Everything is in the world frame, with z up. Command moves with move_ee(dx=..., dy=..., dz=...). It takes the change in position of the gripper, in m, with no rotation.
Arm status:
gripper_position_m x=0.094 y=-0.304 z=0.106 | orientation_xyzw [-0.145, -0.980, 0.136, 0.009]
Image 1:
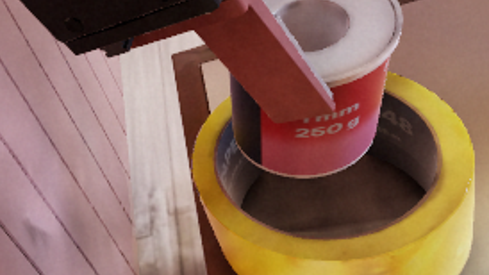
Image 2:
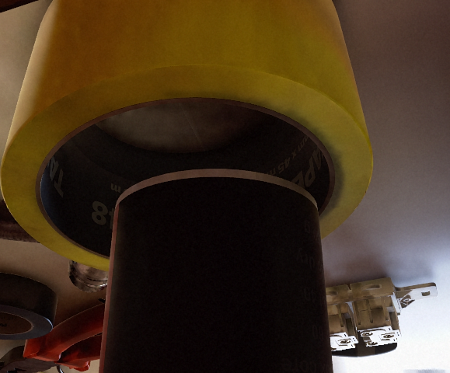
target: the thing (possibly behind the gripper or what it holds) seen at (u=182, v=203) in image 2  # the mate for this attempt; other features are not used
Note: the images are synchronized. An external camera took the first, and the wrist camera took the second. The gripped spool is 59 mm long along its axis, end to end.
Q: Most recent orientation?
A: [-0.145, -0.980, 0.136, 0.009]
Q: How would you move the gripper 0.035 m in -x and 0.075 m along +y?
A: move_ee(dx=-0.035, dy=0.075, dz=0.000)
